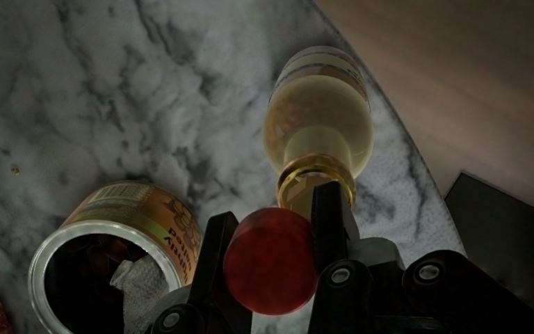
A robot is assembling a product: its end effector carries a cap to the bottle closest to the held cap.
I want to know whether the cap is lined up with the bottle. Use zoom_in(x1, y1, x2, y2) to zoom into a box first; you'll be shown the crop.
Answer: zoom_in(110, 114, 330, 334)
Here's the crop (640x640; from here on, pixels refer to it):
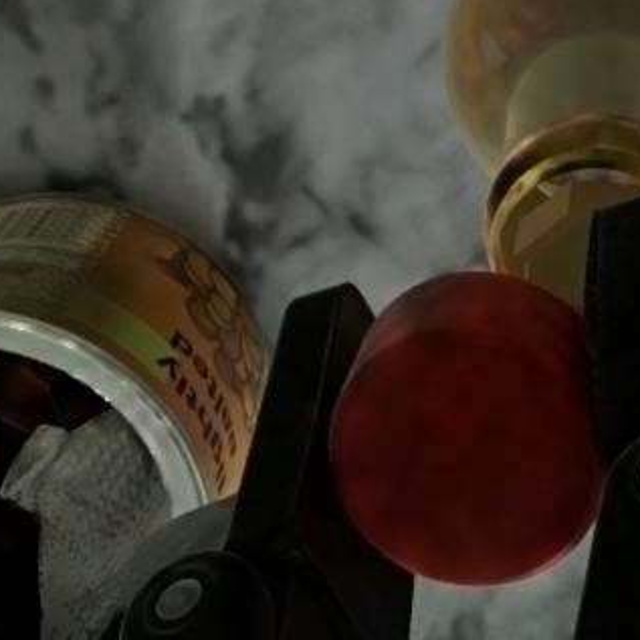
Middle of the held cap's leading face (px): (484, 394)
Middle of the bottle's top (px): (597, 298)
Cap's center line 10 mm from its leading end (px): (472, 443)
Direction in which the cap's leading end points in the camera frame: [0.12, -0.31, 0.94]
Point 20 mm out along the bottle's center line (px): (592, 386)

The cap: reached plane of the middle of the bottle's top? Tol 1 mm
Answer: No
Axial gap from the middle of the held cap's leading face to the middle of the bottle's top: 23.0 mm
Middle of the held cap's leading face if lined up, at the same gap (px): (591, 400)
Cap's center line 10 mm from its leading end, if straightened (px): (475, 446)
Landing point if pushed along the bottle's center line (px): (502, 293)

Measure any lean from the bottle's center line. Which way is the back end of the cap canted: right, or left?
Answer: It's canted left.

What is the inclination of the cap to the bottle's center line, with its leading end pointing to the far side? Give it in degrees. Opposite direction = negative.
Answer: 1
